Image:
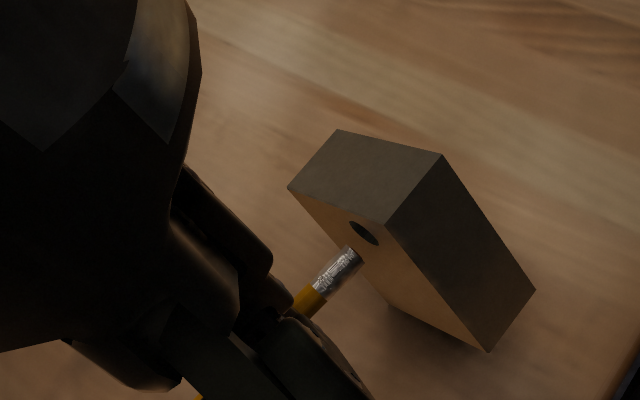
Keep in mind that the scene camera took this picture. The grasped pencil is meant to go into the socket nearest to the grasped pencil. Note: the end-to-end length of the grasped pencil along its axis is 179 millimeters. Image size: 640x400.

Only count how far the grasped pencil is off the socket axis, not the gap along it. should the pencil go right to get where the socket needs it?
no
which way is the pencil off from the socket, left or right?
right
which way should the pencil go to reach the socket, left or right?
left
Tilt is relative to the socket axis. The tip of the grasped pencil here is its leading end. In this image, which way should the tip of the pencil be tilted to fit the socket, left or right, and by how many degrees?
Left, 5 degrees
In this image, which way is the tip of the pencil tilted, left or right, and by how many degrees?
Right, 5 degrees
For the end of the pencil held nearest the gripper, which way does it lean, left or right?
left
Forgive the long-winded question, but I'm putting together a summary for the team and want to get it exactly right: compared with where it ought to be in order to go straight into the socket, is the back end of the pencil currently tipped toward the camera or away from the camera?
Away
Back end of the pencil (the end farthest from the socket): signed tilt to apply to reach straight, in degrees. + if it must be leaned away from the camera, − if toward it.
-12°
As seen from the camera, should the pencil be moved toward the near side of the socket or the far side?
near
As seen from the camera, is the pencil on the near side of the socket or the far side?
far
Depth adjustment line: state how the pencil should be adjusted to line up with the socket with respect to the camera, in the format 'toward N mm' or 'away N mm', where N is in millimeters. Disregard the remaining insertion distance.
toward 3.3 mm
